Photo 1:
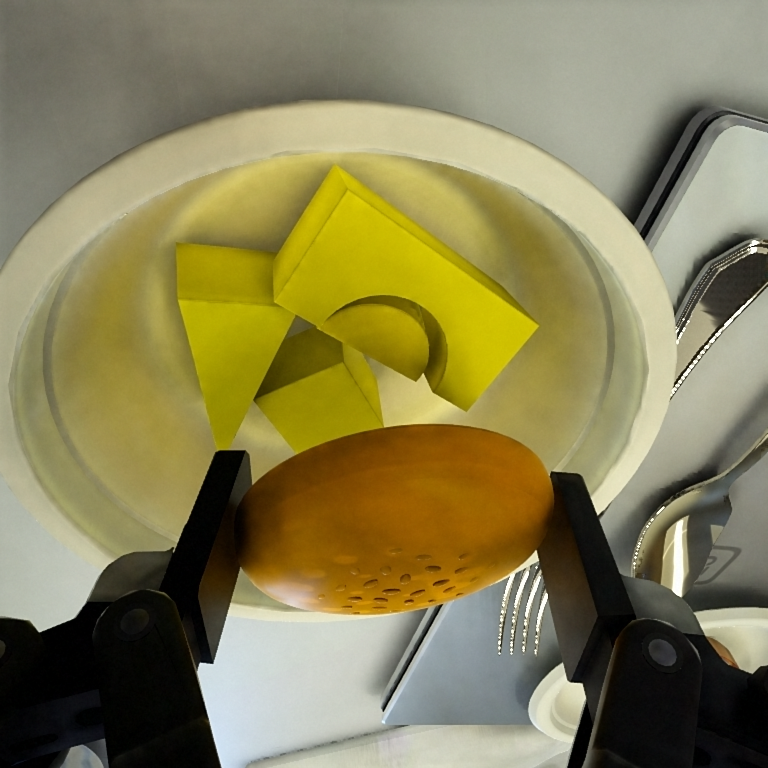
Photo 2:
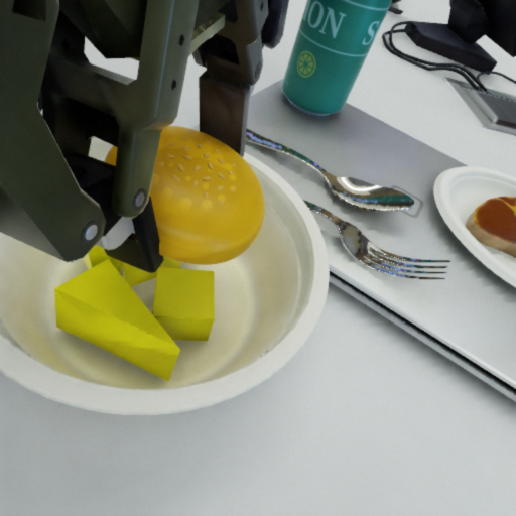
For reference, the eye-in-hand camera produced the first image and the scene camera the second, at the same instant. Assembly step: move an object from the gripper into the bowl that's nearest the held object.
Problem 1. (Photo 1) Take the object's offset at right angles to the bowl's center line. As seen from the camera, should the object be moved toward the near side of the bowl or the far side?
near
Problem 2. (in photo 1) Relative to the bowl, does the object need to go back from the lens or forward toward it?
Forward toward the lens, 5.9 mm.
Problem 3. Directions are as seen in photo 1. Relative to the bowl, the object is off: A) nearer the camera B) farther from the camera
B
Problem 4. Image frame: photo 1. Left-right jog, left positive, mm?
9.1 mm
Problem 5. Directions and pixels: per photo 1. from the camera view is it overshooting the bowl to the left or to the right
to the right
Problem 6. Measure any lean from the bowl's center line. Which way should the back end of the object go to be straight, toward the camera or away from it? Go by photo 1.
Toward the camera, by 11°.
